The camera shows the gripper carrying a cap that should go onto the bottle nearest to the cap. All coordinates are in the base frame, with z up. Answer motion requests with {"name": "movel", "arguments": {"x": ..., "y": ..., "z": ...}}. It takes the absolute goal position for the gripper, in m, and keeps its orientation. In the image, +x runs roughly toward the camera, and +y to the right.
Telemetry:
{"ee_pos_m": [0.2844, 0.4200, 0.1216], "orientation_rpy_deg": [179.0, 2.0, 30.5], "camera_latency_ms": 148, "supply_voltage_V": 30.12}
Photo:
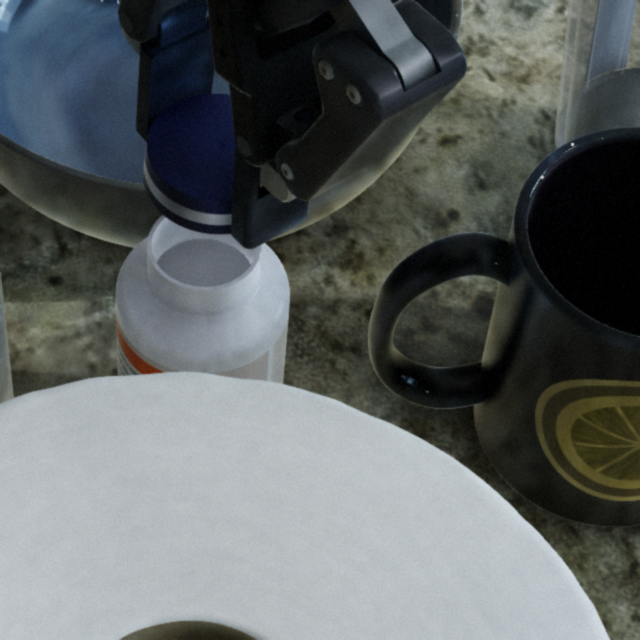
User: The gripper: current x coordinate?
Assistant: 0.2844 m
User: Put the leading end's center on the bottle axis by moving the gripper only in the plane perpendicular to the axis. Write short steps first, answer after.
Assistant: Now at [0.2844, 0.4200, 0.1216]
Move by [0.0083, -0.0039, 0.0000]
x: 0.2844 + 0.0083 = 0.2927
y: 0.4200 - 0.0039 = 0.4161
z: 0.1216 + 0.0000 = 0.1216
So: {"name": "movel", "arguments": {"x": 0.2927, "y": 0.4161, "z": 0.1216}}
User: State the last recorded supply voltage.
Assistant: 30.12 V
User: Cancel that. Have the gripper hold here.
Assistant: {"name": "movel", "arguments": {"x": 0.2844, "y": 0.4200, "z": 0.1216}}
